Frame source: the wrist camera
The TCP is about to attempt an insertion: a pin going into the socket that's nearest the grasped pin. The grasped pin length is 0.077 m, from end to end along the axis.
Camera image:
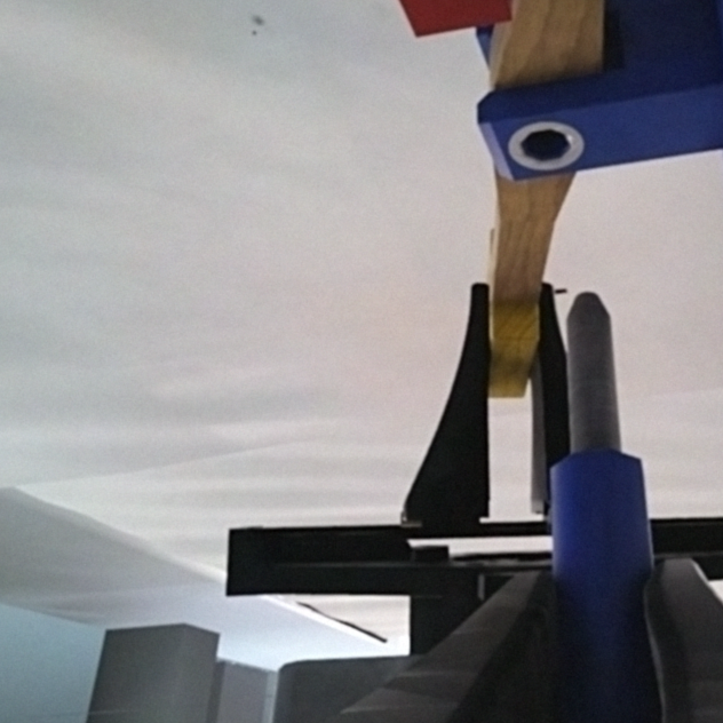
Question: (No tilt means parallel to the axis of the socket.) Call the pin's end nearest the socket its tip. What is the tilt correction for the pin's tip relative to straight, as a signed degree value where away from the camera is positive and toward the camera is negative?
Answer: -11.3°
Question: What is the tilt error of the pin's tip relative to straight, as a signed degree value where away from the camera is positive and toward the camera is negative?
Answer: +11.3°
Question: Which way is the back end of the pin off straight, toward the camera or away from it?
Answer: Toward the camera, by 11.3°.
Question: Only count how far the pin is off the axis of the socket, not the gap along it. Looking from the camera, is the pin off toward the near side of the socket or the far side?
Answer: Near side
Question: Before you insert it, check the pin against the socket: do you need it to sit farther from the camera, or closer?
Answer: Farther
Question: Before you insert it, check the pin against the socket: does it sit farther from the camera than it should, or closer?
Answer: Closer
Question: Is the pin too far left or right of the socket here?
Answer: right
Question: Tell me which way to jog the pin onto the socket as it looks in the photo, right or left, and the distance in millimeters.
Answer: Left, 5.5 millimeters
